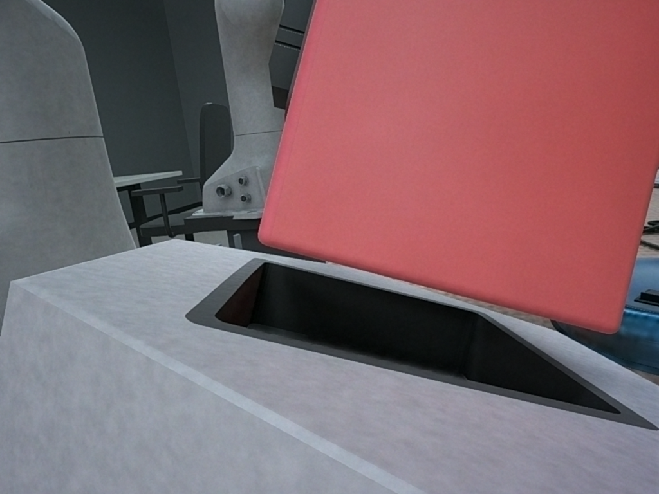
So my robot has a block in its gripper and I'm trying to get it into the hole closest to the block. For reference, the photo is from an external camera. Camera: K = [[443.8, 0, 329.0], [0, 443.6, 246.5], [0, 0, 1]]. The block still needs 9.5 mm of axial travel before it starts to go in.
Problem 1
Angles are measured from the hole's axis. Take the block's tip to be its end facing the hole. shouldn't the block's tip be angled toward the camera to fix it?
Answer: no

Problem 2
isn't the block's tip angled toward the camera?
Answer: yes

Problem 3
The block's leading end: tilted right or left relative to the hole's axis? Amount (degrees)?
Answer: right, 1 deg

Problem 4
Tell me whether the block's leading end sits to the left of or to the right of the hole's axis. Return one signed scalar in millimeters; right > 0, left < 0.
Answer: 0.3

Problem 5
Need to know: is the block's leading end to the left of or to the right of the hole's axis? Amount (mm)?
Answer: right, 0.3 mm

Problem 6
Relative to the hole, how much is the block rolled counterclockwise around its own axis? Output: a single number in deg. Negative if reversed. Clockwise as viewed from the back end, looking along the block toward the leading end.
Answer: 0
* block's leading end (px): (399, 279)
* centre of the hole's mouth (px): (389, 314)
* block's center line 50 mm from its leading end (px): (446, 95)
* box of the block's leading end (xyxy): [251, 243, 624, 339]
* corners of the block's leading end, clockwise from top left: (251, 243), (275, 245), (475, 297), (624, 339)
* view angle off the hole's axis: 78 deg
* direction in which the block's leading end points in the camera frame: [-0.25, 0.97, -0.02]
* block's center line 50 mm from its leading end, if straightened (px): (450, 88)
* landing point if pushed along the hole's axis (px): (390, 313)
